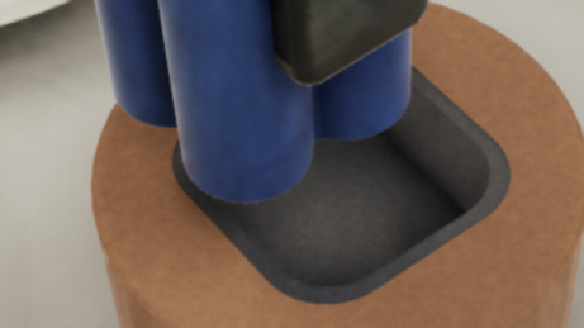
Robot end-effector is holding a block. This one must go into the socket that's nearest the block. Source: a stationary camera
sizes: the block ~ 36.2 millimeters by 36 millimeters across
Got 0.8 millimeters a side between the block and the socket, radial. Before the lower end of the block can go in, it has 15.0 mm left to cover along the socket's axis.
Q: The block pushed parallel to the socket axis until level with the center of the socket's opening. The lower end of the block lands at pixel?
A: (267, 154)

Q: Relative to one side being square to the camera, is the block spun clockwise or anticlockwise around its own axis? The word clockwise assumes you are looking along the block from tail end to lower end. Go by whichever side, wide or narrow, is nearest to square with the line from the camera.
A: Anticlockwise

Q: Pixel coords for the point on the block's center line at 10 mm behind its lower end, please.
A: (256, 40)

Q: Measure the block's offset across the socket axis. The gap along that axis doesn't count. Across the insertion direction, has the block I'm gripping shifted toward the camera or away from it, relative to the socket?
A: It has shifted away from the camera.

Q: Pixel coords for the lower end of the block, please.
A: (261, 88)

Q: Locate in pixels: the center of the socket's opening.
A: (340, 165)

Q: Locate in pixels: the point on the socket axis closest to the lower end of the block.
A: (338, 99)

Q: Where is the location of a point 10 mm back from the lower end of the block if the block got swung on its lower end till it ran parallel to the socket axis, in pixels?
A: (256, 40)

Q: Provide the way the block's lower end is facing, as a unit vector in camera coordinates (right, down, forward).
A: [0.01, 0.59, 0.81]

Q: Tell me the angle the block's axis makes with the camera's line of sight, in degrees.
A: 43

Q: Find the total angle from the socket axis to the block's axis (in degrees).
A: 1
